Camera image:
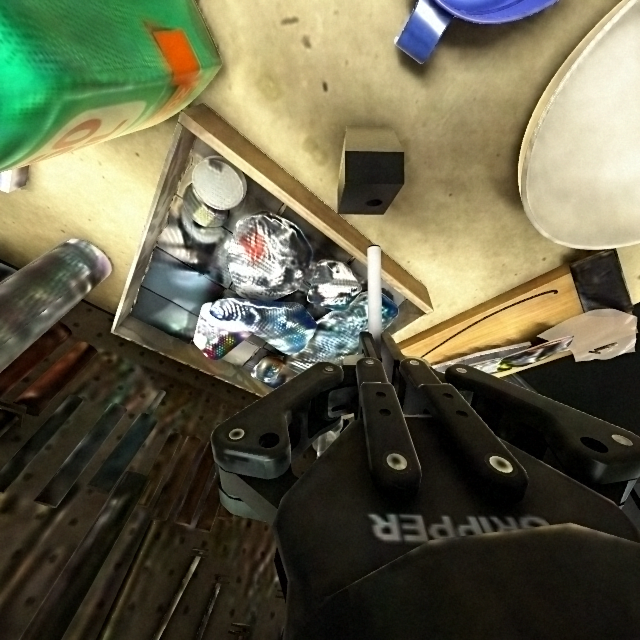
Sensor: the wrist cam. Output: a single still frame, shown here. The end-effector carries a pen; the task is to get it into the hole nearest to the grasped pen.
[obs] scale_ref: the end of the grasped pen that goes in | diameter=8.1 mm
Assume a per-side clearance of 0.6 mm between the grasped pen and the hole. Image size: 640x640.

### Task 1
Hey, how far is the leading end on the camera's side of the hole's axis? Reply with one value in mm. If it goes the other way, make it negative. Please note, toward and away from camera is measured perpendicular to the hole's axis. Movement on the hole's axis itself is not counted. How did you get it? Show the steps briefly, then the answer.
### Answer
Leading end at (374, 246), hole at (374, 203)
Gap along the axis ≈ 28.0 mm
Pushed straight in, it lands at (373, 201)
Its miss has a component of 1.4 px closer to the camera
Scale that way ≈ 0.7 px/mm
Offset = 1.4 / 0.7 = 2.0 mm
Answer: 2.0
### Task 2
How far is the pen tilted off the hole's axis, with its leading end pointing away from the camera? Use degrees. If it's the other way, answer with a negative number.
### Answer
8
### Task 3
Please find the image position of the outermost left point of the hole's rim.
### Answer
(366, 203)
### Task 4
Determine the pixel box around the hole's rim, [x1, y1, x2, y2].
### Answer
[366, 199, 381, 206]
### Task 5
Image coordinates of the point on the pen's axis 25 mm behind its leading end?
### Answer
(374, 286)
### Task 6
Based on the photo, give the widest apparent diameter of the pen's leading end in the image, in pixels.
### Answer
13
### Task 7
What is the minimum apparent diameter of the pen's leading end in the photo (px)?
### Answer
5
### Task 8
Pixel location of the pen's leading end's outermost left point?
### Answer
(367, 247)
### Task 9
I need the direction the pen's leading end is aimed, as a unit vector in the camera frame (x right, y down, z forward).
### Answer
[0.02, -0.99, 0.14]
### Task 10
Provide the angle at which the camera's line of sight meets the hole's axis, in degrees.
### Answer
67
